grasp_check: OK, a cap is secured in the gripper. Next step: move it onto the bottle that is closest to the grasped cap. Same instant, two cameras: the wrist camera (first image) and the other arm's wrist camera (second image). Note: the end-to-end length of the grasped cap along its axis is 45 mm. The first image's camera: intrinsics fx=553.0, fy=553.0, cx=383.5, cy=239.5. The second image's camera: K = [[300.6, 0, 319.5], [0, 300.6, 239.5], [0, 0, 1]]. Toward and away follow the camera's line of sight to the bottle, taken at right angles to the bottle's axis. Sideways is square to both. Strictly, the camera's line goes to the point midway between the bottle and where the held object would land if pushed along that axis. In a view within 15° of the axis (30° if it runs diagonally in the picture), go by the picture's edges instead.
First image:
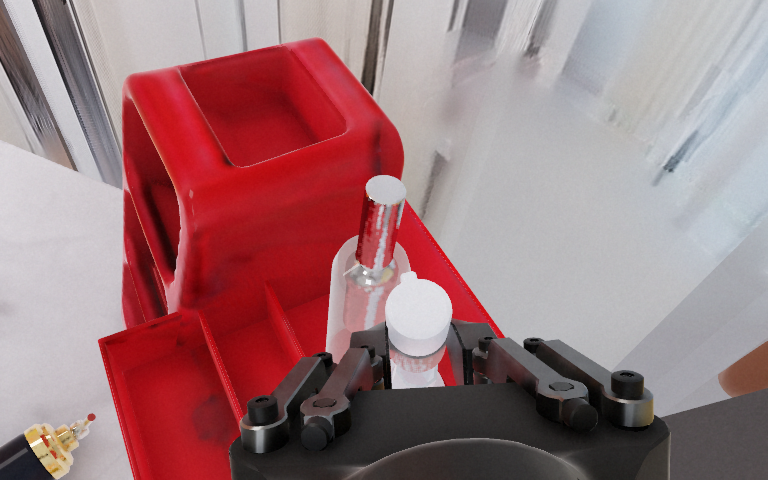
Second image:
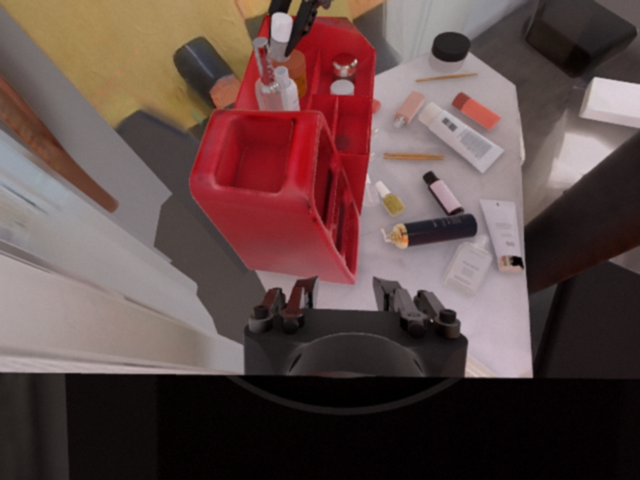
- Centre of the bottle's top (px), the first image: [417, 368]
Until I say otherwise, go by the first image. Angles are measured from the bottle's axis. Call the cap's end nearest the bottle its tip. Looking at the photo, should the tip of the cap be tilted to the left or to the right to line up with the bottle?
To the left.
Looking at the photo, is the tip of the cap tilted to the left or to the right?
To the right.
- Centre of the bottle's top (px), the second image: [280, 70]
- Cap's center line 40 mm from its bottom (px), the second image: [282, 21]
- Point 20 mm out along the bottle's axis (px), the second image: [277, 56]
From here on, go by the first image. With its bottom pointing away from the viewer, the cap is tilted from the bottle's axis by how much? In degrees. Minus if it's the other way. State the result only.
13.3
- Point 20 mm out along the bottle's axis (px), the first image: [424, 347]
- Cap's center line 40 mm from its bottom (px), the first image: [418, 312]
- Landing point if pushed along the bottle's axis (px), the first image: [408, 366]
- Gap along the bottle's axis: 21.2 mm
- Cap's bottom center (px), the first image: [416, 344]
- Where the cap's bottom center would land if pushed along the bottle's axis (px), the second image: [282, 72]
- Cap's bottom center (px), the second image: [279, 56]
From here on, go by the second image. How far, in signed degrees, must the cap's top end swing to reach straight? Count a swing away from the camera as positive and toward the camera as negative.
-2.1°
